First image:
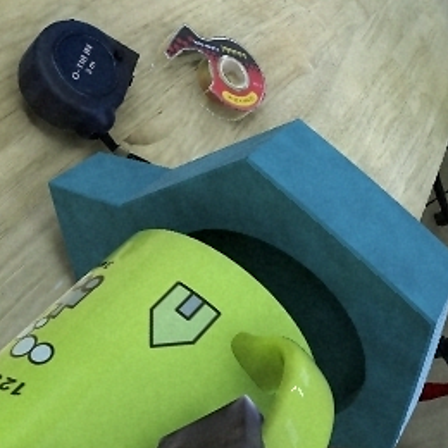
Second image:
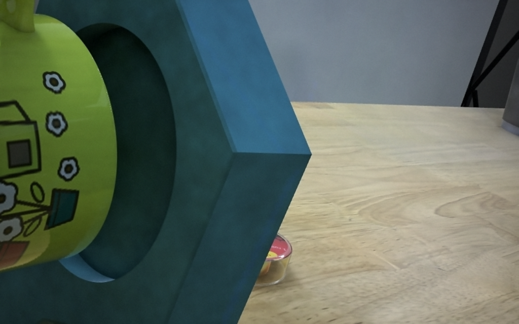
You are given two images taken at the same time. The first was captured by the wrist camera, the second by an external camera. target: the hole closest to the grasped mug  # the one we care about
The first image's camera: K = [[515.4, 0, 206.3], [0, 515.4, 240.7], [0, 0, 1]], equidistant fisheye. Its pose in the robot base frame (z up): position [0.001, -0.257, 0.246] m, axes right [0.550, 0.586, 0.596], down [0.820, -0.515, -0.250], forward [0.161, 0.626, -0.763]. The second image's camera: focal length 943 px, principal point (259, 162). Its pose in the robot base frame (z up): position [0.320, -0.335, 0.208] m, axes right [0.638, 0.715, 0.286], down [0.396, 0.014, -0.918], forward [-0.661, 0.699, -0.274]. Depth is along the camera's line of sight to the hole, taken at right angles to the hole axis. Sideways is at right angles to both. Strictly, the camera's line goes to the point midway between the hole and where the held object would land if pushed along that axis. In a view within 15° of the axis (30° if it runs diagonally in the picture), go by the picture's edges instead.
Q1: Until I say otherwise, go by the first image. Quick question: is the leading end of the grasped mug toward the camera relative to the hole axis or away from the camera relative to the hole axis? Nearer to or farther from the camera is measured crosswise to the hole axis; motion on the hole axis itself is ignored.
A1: Toward
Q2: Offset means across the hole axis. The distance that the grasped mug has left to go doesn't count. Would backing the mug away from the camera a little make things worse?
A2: No
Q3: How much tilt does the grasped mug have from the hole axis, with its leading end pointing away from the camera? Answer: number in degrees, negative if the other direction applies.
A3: -8
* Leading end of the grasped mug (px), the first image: (214, 326)
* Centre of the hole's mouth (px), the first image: (253, 334)
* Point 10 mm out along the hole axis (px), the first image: (238, 351)
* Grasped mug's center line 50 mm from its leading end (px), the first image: (115, 431)
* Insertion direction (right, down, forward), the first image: [0.59, -0.52, 0.63]
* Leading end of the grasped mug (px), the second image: (44, 137)
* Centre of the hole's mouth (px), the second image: (94, 152)
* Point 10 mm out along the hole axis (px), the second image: (69, 151)
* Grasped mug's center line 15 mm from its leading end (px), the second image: (6, 141)
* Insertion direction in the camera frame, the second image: [0.72, 0.01, 0.70]
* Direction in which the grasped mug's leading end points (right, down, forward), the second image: [0.70, -0.12, 0.70]
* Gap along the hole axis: 12.1 mm
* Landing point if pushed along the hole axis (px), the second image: (74, 138)
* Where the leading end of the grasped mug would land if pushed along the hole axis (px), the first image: (233, 305)
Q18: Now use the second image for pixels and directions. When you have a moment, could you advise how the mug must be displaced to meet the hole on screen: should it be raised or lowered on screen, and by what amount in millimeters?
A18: Lowered, 4.7 mm
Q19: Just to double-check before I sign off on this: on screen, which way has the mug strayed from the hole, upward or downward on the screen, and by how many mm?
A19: Upward, 4.7 mm
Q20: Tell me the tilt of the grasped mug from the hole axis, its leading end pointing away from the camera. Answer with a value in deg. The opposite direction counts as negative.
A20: +1
